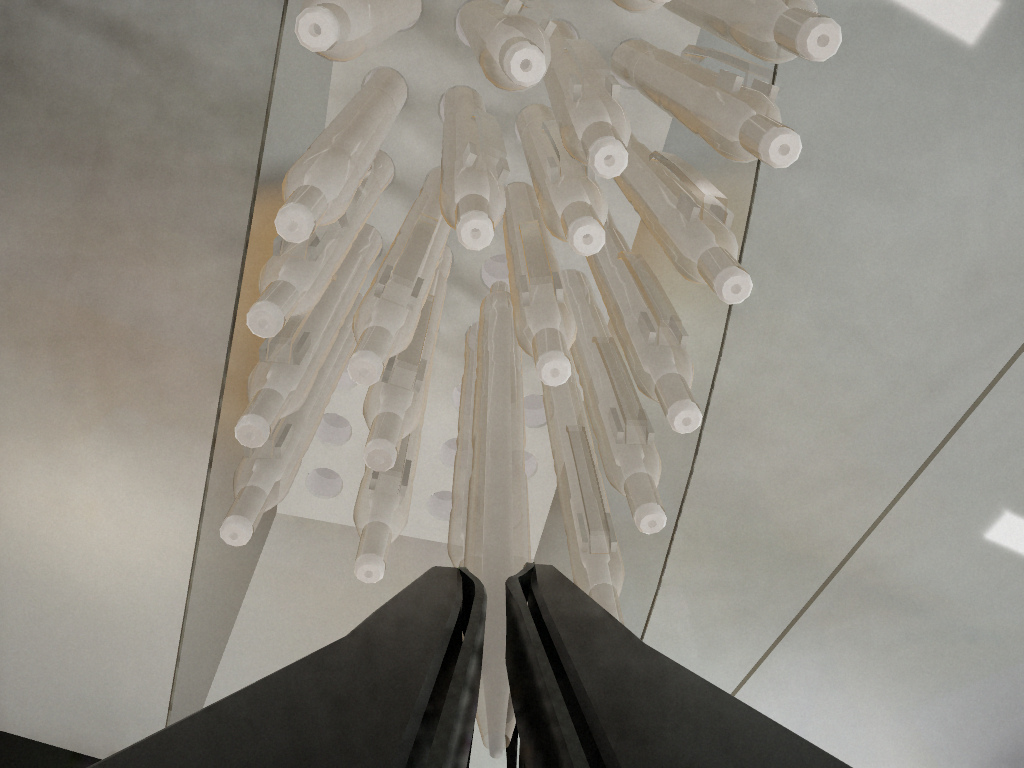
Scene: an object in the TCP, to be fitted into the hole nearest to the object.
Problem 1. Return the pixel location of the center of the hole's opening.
(501, 274)
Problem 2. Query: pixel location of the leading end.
(500, 287)
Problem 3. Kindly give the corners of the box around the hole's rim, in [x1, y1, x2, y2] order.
[481, 255, 520, 292]
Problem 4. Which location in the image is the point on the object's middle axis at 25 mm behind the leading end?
(499, 326)
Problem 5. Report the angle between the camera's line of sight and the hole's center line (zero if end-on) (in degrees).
21 degrees
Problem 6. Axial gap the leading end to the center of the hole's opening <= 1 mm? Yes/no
Yes
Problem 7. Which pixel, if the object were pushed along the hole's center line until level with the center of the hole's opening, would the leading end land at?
(500, 287)
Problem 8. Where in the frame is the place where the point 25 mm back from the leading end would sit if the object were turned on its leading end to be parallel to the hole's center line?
(499, 330)
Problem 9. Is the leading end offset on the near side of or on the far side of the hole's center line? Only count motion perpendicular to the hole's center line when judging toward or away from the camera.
Far side
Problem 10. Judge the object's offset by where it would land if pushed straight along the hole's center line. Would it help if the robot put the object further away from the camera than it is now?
No
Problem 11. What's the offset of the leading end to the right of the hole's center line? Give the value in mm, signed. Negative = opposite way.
-0.2
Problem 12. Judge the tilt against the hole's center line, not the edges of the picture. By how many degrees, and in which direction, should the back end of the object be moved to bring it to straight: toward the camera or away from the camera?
2°, away from the camera
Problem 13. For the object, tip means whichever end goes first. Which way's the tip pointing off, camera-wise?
Away from the camera.
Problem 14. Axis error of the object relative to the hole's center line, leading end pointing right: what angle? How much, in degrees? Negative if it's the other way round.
0
